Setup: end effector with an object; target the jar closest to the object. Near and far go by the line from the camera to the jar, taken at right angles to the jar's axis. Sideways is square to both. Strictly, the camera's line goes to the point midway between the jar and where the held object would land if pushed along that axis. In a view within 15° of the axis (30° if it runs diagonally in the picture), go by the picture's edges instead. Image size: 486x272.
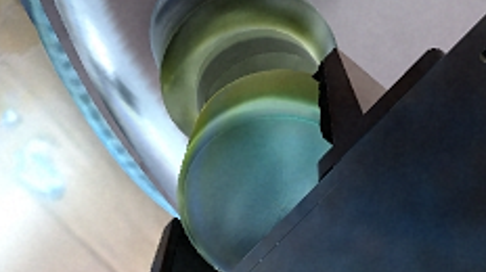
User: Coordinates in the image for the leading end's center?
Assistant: [287, 161]
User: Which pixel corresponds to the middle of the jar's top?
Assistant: [270, 116]
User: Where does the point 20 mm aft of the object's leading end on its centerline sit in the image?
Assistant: [283, 199]
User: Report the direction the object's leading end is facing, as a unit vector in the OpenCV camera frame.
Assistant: [0.02, -0.28, 0.96]
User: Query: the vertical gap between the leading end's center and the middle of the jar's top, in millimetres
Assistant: 30 mm
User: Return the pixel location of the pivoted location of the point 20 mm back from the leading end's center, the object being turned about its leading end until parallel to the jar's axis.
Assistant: [305, 203]
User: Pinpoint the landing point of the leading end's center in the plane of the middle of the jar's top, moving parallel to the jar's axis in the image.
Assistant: [265, 111]
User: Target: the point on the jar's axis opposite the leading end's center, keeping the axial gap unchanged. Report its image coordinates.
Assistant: [292, 167]
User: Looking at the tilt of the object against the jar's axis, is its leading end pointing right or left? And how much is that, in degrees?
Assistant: right, 12°
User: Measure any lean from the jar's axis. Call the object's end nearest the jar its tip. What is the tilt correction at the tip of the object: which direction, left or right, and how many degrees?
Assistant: Left, 12°
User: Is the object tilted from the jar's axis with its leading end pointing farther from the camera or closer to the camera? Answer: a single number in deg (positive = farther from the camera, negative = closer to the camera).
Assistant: 8
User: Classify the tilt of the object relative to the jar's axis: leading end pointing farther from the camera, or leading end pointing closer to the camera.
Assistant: farther
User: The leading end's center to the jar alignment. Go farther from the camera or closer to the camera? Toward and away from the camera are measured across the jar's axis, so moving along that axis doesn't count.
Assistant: farther
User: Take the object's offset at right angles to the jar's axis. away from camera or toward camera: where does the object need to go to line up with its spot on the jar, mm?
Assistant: away from camera, 2 mm
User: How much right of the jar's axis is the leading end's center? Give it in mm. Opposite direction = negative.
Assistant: -1
